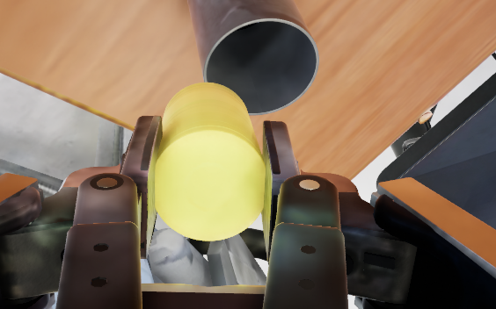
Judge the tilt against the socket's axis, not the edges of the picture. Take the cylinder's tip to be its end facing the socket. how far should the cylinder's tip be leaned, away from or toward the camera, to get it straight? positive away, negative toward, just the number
-26°
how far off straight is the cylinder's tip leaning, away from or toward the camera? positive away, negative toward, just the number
+26°
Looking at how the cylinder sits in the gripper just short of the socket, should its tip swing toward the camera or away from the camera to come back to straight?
Its tip should swing 26° toward the camera.
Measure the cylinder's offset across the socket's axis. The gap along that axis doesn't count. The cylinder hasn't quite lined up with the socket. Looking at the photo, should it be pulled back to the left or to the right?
It should be pulled back to the right.
